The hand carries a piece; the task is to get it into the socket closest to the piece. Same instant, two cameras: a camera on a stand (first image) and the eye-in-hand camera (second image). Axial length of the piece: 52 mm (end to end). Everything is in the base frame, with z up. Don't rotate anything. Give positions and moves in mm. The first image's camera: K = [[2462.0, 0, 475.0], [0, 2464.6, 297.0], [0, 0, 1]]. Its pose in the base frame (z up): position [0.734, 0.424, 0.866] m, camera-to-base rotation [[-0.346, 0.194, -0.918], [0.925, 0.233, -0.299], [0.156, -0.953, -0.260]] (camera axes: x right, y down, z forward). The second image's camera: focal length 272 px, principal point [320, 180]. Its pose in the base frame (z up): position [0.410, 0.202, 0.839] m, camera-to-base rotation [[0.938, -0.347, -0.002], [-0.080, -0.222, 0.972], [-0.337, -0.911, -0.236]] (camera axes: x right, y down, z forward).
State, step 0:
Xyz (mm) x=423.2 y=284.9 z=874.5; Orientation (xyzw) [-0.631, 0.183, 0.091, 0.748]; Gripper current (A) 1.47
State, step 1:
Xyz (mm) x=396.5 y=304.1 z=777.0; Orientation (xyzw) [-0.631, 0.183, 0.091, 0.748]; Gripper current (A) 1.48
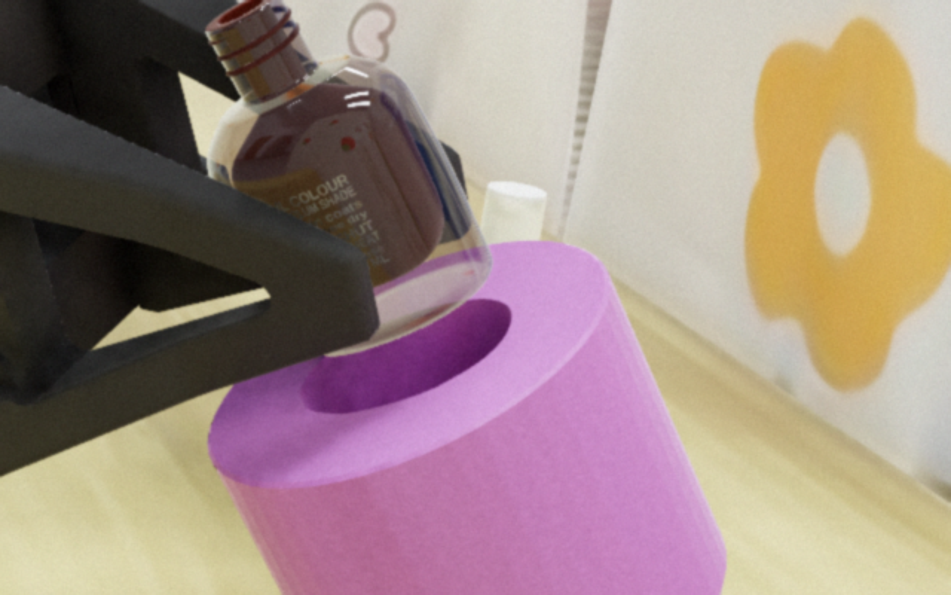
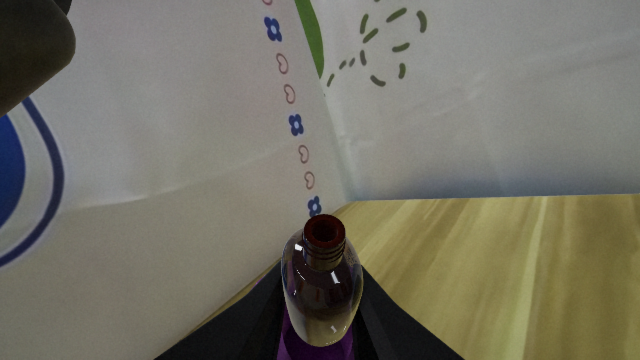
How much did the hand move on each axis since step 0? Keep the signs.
x=-26.7 y=19.2 z=-97.5
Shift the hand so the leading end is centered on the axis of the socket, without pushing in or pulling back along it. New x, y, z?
x=395.3 y=300.3 z=775.5
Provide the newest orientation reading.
[-0.631, 0.183, 0.091, 0.748]
